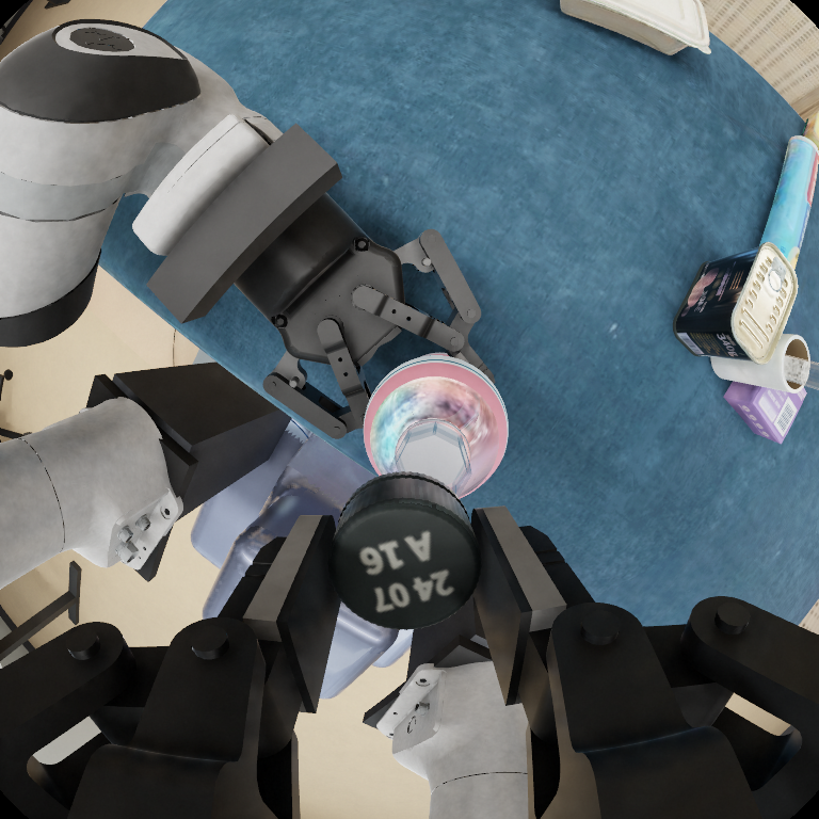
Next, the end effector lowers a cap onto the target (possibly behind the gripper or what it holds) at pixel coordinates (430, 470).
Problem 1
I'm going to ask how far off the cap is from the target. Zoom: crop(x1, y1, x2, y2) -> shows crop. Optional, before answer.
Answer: crop(250, 400, 500, 650)
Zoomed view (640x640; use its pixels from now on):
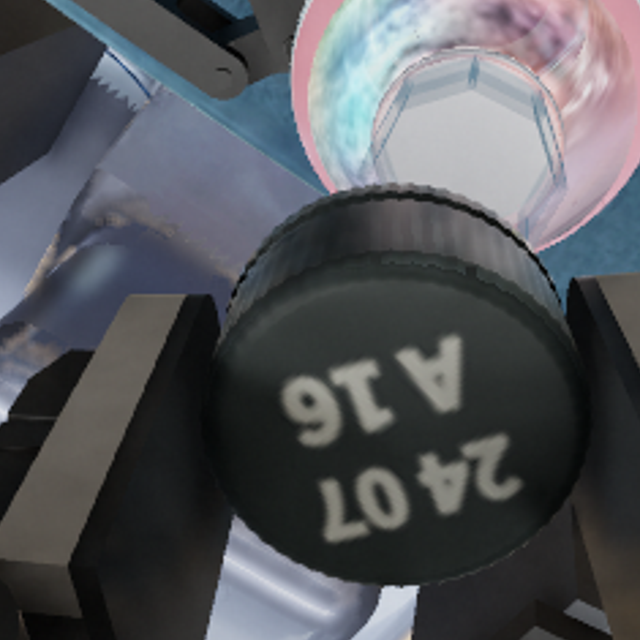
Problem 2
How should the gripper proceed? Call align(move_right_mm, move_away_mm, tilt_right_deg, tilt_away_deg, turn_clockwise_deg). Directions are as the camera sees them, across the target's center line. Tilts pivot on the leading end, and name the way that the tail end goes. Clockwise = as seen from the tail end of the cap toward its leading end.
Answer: align(3.9, -5.4, -6, 4, 0)
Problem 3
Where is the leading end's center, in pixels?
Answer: (395, 342)
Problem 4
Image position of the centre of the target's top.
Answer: (463, 180)
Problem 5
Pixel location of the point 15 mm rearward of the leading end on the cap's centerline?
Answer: (396, 420)
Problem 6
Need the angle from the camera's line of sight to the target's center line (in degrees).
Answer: 18.5°
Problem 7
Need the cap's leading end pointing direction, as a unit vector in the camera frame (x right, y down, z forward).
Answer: [-0.02, -0.10, 0.99]
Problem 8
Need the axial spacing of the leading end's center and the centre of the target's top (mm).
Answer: 34.2 mm
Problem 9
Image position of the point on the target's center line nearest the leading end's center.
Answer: (447, 299)
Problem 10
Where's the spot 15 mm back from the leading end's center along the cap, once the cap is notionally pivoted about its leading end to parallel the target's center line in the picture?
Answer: (374, 429)
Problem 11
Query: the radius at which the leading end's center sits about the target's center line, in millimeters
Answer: 6.6 mm
